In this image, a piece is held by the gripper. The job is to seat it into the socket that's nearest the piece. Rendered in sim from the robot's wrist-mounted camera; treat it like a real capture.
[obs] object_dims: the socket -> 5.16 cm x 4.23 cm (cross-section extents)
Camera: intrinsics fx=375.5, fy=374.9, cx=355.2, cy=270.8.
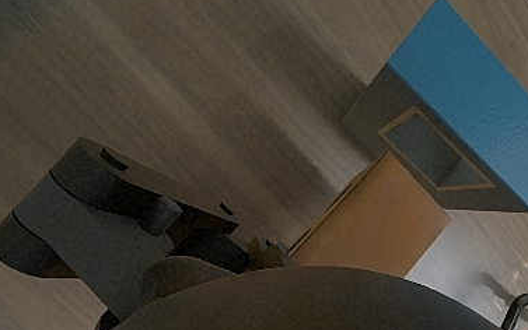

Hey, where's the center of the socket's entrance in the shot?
(429, 156)
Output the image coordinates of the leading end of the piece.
(397, 196)
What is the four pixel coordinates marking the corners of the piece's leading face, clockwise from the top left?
(352, 177), (388, 148), (453, 218), (404, 230)
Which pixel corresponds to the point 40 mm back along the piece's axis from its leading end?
(343, 257)
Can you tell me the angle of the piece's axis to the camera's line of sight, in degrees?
66 deg
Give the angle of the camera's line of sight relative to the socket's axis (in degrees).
71 deg
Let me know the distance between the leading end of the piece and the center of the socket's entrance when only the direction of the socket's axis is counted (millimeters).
24.1 mm
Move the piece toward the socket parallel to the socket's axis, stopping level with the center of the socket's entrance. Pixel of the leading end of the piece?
(429, 156)
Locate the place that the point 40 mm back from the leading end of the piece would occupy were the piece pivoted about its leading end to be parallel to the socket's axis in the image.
(345, 261)
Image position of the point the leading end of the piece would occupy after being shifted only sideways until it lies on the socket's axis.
(397, 195)
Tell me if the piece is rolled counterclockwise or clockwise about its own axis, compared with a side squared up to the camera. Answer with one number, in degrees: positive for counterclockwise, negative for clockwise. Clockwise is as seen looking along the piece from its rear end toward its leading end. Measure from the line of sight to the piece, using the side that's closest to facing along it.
-10
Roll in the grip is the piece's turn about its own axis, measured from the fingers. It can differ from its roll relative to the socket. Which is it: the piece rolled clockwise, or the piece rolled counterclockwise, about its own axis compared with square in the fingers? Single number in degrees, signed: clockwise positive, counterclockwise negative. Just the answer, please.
-1
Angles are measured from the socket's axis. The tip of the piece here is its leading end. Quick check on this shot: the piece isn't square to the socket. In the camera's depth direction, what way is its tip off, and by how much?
Away from the camera, 13°
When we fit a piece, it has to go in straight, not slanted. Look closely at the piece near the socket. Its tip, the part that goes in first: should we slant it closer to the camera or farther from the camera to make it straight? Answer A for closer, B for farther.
A
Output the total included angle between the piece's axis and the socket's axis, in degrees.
13 deg
